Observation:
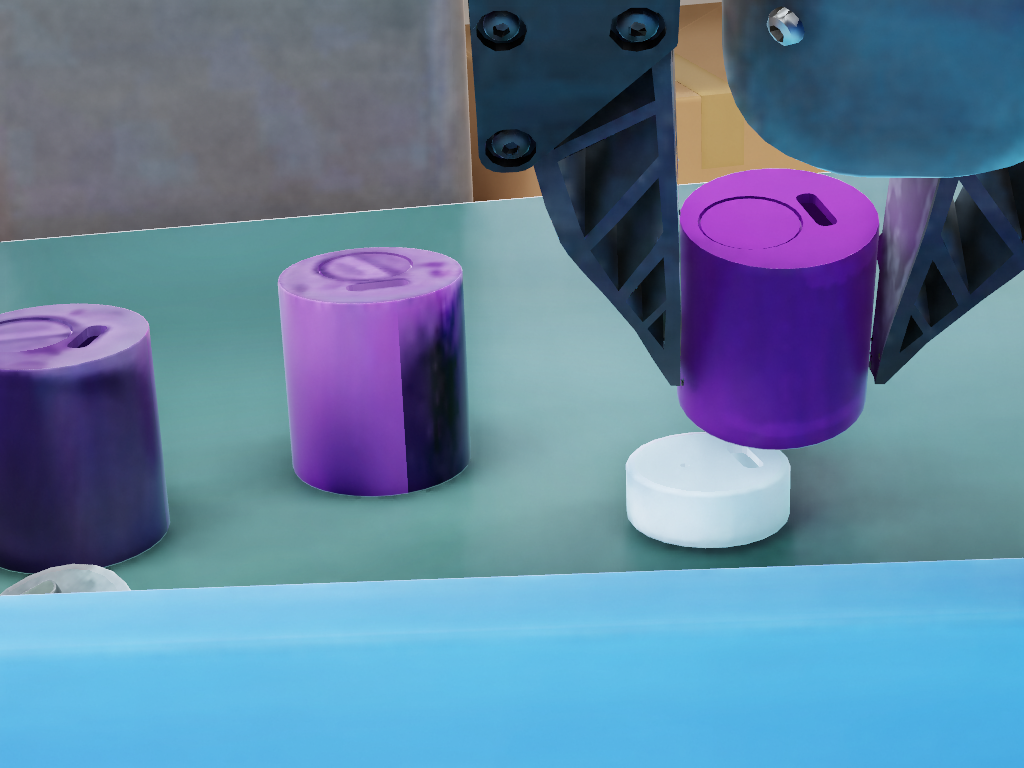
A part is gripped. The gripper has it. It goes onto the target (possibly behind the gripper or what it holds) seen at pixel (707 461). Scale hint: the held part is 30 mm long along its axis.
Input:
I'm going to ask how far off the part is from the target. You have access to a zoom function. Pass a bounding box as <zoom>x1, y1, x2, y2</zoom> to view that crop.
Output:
<zoom>390, 160, 930, 700</zoom>
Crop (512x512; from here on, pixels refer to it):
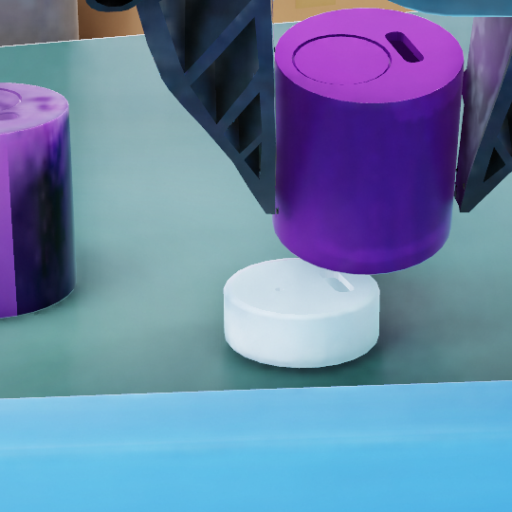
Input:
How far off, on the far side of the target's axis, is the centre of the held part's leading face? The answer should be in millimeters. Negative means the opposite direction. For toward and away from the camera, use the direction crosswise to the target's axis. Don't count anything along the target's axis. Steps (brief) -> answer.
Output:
Leading end at x=361, y=222, target at x=300, y=286
Gap along the axis ≈ 4.2 mm
Pushed straight on, it lands at x=360, y=247
Its miss has a component of 39.2 px away from the camera
Scale that way ≈ 2.54 px/mm
Offset = 39.2 / 2.54 = 15.4 mm
=> 15.4
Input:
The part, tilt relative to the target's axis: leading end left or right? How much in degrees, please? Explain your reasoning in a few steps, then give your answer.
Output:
Leading end at x=361, y=222
30 mm back along its center line: x=368, y=53
If it were straight, that would be at x=362, y=33
The difference has a component of 5.0 px right
At about 6.87 px/mm, that's 5.0 / 6.87 = 0.7 mm
Its rear end leans asin(0.7 / 30) = 1° that way, so its leading end points left
=> 1 deg left
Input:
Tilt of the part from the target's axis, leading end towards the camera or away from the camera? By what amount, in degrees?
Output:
14 deg away
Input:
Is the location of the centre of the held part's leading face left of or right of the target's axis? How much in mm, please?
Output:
9.0 mm right
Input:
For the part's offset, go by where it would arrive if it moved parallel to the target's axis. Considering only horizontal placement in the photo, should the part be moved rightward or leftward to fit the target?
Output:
It should be moved leftward.
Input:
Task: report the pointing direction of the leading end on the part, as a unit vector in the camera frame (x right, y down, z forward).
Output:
[0.04, 0.82, 0.58]
